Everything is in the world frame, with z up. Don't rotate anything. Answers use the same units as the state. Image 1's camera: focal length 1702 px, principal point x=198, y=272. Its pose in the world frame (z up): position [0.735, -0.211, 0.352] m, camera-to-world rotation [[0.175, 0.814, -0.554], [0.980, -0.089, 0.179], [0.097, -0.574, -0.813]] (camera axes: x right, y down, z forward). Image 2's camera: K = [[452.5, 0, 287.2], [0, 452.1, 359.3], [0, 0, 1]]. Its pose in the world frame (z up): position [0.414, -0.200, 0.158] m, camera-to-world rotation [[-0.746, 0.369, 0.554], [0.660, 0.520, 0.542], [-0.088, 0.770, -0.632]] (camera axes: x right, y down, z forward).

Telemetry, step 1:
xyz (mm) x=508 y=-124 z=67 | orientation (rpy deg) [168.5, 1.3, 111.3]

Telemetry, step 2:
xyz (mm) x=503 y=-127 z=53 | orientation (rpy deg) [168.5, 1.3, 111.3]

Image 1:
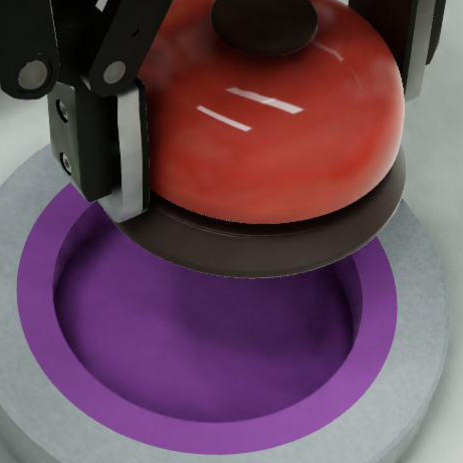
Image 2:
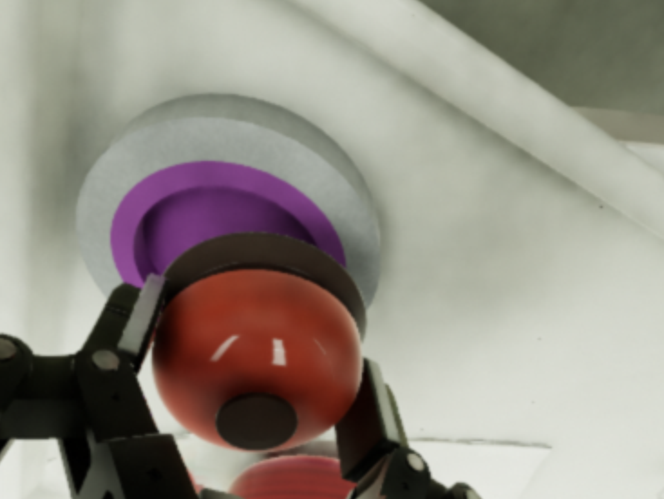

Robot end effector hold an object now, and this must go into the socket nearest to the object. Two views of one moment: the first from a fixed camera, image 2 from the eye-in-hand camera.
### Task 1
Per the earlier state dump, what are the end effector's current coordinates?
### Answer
x=503 y=-127 z=53

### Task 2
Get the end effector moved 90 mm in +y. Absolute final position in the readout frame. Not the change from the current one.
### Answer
x=503 y=-37 z=53

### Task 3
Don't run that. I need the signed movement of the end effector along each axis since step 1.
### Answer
x=-5 y=-3 z=-14

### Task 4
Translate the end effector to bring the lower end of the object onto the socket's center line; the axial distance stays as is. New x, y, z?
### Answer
x=516 y=-136 z=53
